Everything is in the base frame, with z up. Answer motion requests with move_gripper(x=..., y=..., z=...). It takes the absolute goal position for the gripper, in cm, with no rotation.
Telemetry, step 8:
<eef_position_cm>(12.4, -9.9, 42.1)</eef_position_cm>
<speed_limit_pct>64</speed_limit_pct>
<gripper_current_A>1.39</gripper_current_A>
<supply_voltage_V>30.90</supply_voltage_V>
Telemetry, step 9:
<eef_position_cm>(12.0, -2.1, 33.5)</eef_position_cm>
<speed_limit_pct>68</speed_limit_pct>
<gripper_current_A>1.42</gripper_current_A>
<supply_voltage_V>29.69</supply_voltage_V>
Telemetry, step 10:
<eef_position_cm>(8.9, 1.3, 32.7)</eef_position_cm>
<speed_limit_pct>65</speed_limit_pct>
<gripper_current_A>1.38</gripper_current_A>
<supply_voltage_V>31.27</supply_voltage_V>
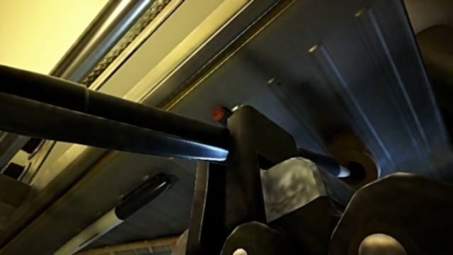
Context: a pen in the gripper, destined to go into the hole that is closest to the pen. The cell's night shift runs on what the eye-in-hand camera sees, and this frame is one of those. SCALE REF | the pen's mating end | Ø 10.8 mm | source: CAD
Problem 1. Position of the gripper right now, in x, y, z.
(8.9, 1.3, 32.7)
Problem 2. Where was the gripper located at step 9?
(12.0, -2.1, 33.5)
